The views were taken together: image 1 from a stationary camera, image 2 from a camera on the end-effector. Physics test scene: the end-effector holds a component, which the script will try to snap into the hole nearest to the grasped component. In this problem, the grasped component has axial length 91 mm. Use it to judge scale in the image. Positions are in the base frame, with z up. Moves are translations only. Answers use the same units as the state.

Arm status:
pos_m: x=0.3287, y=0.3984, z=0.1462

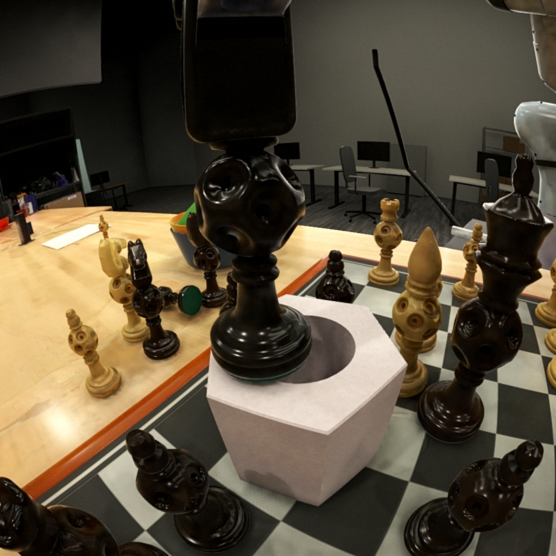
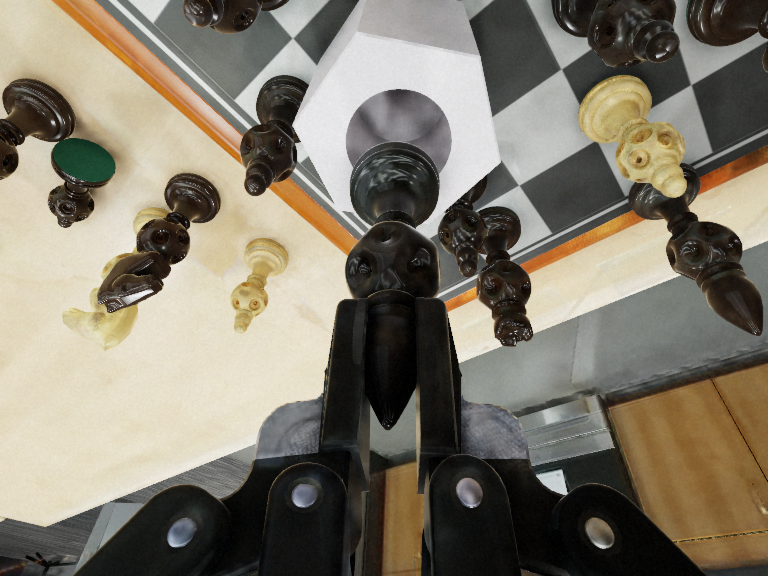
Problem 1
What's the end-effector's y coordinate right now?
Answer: 0.3984 m
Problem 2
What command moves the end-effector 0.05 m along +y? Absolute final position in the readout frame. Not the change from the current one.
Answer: x=0.3287, y=0.4484, z=0.1462
